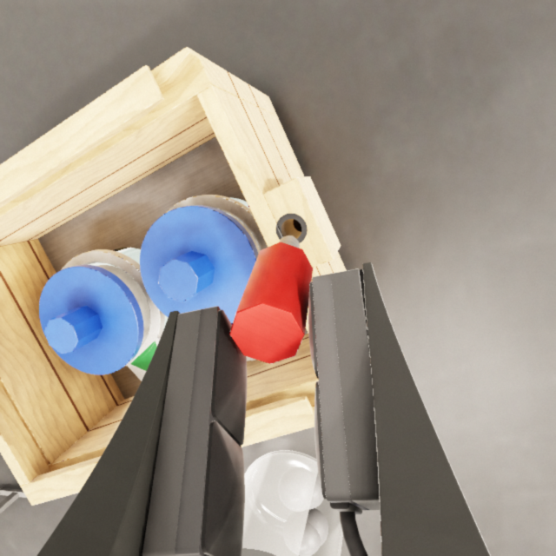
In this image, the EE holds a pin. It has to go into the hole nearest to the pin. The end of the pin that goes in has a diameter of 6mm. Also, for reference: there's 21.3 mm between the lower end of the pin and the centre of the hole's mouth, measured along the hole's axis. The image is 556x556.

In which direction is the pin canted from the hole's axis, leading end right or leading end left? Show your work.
Leading end at (290, 239)
30 mm back along its center line: (276, 293)
If it were straight, that would be at (261, 260)
The difference has a component of 13.9 px right
At about 4.26 px/mm, that's 13.9 / 4.26 = 3.3 mm
Its tail end leans asin(3.3 / 30) = 6° that way, so its leading end points left
Answer: left
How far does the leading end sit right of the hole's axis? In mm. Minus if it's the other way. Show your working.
Leading end at (290, 239), hole at (291, 229)
Gap along the axis ≈ 21.3 mm
Pushed straight in, it lands at (304, 229)
Its miss has a component of 12.8 px right
Scale that way ≈ 2.89 px/mm
Offset = 12.8 / 2.89 = 4.4 mm
Answer: 4.4
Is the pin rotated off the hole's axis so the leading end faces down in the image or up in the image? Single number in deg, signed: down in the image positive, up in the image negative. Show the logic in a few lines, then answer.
Leading end at (290, 239)
30 mm back along its center line: (276, 293)
If it were straight, that would be at (261, 260)
The difference has a component of 32.7 px down in the image
At about 4.27 px/mm, that's 32.7 / 4.27 = 7.7 mm
Its tail end leans asin(7.7 / 30) = 15° that way, so its leading end points up in the image
Answer: -15
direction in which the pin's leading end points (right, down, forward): [0.13, -0.49, 0.86]
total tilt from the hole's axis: 16°
